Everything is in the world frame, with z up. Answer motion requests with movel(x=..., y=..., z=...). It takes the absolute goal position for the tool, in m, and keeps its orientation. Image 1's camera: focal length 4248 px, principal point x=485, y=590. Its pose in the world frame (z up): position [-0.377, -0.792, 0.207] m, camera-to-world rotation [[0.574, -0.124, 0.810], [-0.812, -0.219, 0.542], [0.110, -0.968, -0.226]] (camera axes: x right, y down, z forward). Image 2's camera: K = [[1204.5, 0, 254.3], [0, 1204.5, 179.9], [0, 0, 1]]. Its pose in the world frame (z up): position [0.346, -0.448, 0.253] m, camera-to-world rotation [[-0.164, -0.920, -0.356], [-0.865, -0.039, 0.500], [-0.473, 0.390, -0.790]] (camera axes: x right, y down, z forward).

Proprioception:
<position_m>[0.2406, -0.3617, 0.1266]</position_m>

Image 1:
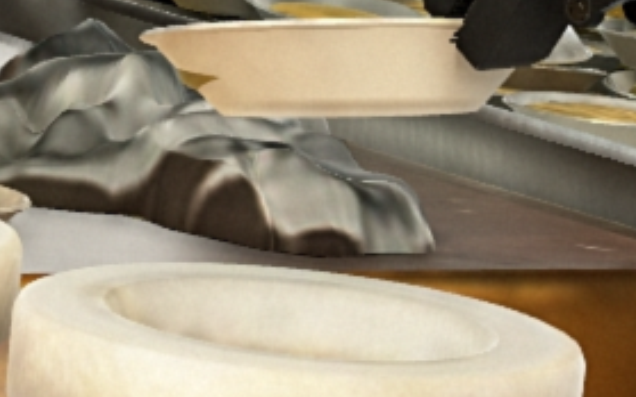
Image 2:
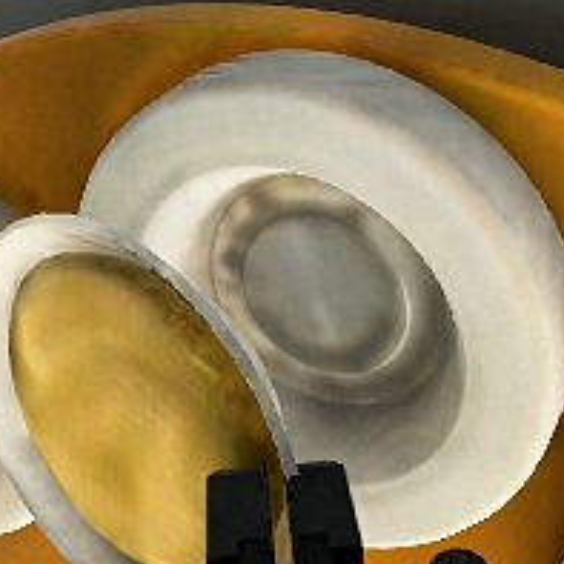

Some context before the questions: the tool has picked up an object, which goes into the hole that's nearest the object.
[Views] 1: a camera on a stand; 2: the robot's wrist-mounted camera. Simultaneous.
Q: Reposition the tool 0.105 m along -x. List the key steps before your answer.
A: Now at [0.2406, -0.3617, 0.1266]
Move by [-0.1050, 0.0000, 0.0000]
x: 0.2406 - 0.1050 = 0.1356
y: -0.3617 + 0.0000 = -0.3617
z: 0.1266 + 0.0000 = 0.1266
Answer: movel(x=0.1356, y=-0.3617, z=0.1266)
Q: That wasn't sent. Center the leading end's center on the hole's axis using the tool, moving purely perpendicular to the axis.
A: movel(x=0.2312, y=-0.3627, z=0.1266)
